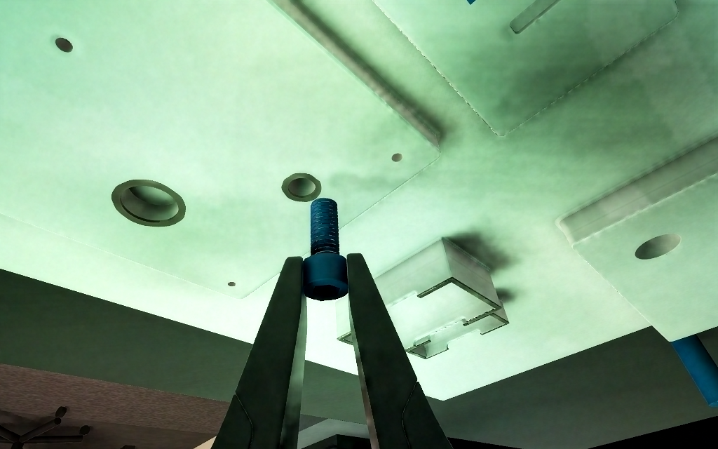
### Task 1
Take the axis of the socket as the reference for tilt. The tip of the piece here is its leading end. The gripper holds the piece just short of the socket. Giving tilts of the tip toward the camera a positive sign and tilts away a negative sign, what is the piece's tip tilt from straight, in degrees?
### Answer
+5.4°
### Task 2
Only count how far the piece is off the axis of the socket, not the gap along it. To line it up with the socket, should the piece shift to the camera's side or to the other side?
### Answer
the other side
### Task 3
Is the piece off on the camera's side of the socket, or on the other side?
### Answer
the camera's side
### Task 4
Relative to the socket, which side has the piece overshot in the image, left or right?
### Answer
Right
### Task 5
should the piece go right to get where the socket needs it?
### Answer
no
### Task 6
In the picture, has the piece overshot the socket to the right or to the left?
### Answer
It has overshot to the right.
